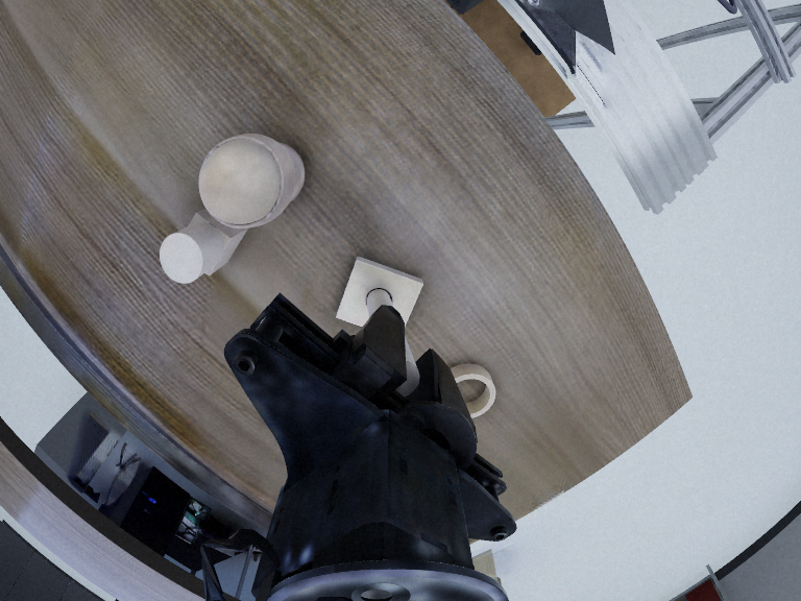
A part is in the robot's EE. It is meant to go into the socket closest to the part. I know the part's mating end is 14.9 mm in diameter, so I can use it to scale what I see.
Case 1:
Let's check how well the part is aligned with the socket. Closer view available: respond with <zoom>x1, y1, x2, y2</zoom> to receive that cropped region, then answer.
<zoom>330, 230, 440, 340</zoom>
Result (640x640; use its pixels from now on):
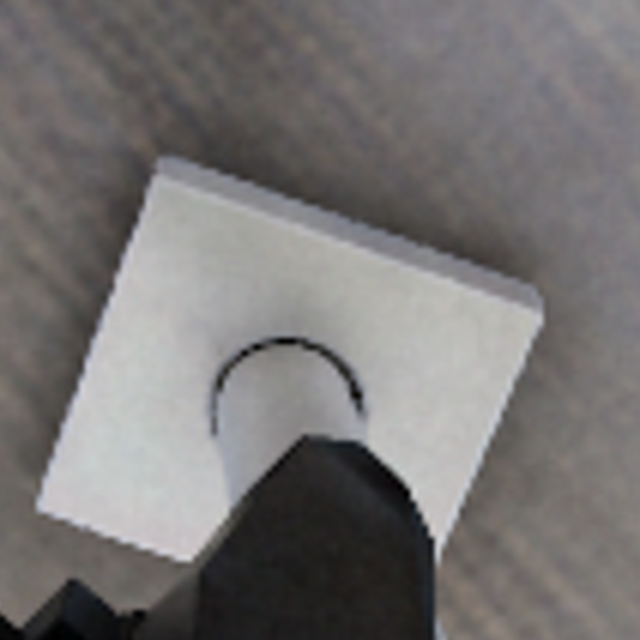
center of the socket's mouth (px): [286, 412]
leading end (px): [283, 410]
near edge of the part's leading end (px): [289, 344]
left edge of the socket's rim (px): [209, 404]
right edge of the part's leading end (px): [350, 415]
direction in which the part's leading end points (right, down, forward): [-0.13, -0.23, 0.96]
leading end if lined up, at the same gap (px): [285, 424]
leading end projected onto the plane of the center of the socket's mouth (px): [284, 398]

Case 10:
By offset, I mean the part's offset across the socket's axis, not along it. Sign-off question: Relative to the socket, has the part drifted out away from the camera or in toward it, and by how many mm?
In toward the camera, 1.6 mm

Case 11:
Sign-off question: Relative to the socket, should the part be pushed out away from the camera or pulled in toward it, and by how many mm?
Out away from the camera, 1.6 mm

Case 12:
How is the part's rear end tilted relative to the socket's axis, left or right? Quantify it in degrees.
right, 6°
